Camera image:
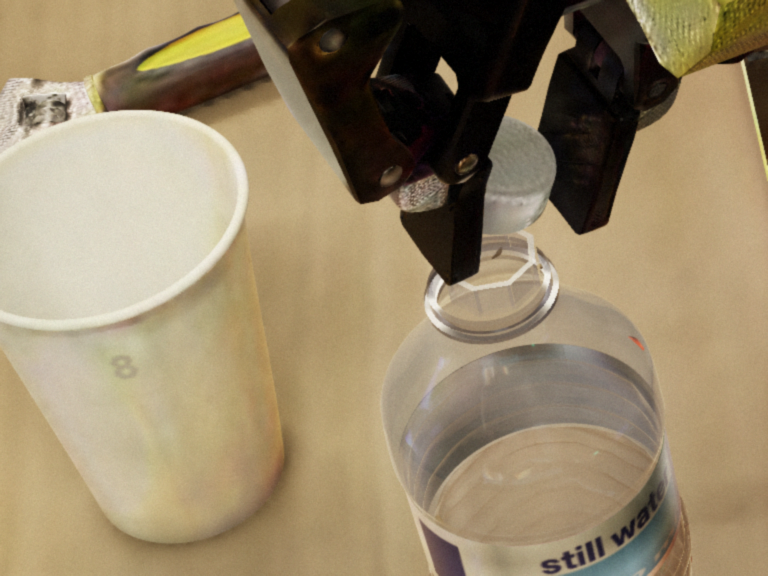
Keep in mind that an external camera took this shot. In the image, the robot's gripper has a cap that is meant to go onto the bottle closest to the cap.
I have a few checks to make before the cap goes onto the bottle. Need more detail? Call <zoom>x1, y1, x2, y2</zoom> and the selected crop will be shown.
<zoom>360, 130, 630, 400</zoom>
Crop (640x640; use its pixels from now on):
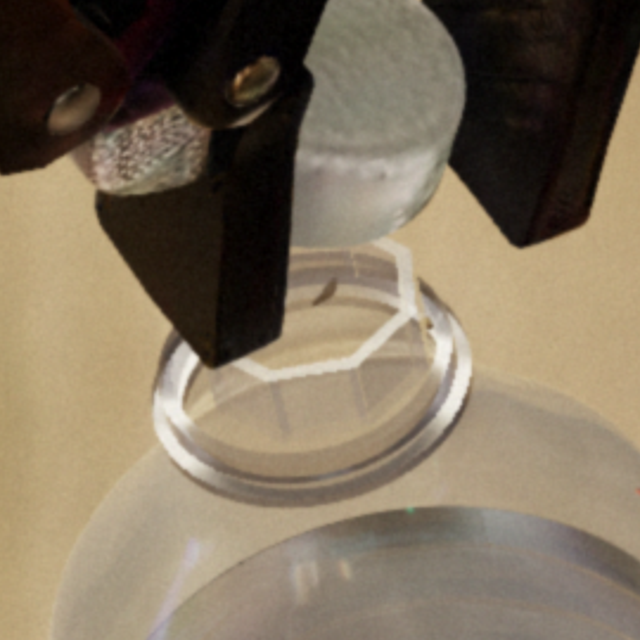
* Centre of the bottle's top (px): (305, 298)
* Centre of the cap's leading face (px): (302, 138)
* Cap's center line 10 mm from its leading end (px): (316, 65)
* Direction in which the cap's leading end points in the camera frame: [-0.09, 0.62, 0.78]
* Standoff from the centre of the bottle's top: 11.9 mm
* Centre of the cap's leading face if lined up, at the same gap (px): (281, 204)
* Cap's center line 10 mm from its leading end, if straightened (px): (283, 57)

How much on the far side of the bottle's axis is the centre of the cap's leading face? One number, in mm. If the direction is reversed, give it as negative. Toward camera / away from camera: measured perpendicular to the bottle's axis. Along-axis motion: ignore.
7.9

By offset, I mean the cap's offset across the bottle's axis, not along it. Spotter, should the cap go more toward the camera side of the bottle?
Yes

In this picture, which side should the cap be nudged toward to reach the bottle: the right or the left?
It should be nudged toward the left.

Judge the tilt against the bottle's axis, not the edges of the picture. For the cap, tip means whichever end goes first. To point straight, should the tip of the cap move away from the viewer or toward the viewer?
toward

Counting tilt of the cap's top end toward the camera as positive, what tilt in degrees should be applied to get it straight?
-9.2°
